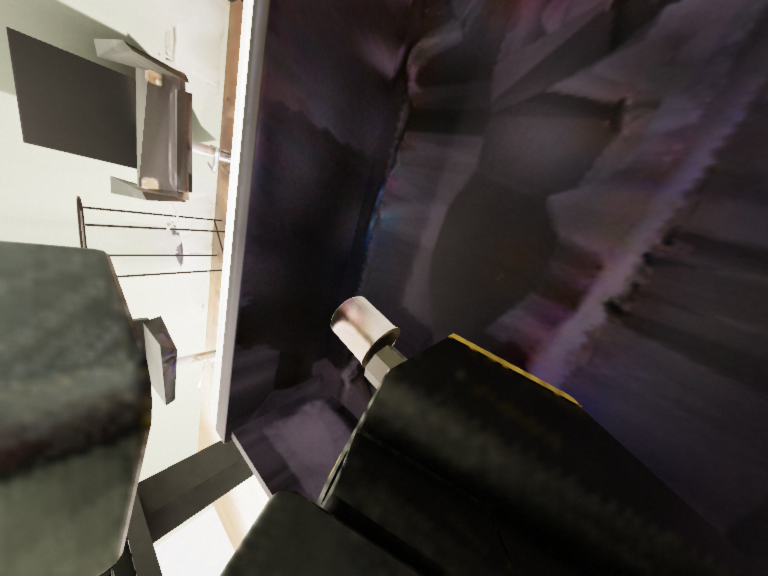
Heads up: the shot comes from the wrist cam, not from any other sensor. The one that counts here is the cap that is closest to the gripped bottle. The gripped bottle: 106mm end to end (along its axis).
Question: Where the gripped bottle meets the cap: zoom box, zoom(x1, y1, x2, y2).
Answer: zoom(330, 320, 430, 420)
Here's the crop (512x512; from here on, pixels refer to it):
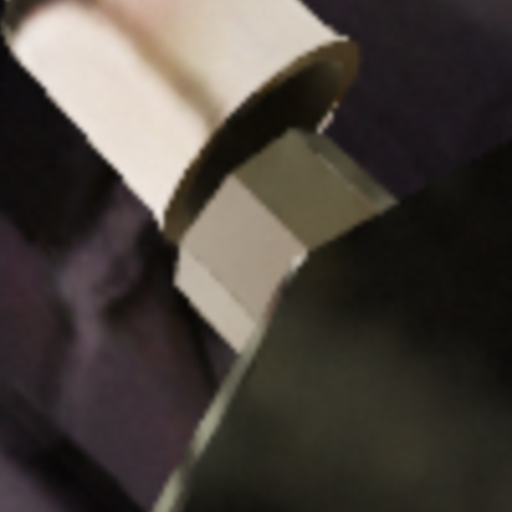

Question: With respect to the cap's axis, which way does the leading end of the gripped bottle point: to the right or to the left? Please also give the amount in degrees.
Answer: Left, 2°

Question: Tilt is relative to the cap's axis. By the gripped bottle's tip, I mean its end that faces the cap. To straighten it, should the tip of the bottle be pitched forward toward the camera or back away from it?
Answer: The tip should be pitched forward toward the camera.

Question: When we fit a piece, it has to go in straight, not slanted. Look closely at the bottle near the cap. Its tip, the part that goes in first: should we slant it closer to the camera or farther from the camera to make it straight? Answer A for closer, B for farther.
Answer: A

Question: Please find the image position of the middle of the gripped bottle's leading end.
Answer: (250, 206)

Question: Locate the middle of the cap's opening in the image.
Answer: (265, 141)

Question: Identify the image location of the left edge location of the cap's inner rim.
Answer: (187, 221)

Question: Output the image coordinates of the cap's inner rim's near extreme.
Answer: (242, 114)

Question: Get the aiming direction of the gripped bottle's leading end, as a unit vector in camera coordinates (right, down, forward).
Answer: [-0.68, -0.52, 0.51]

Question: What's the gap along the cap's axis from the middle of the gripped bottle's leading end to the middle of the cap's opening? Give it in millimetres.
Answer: 3.5 mm

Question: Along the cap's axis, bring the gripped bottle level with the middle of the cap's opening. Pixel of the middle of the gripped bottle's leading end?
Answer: (222, 176)
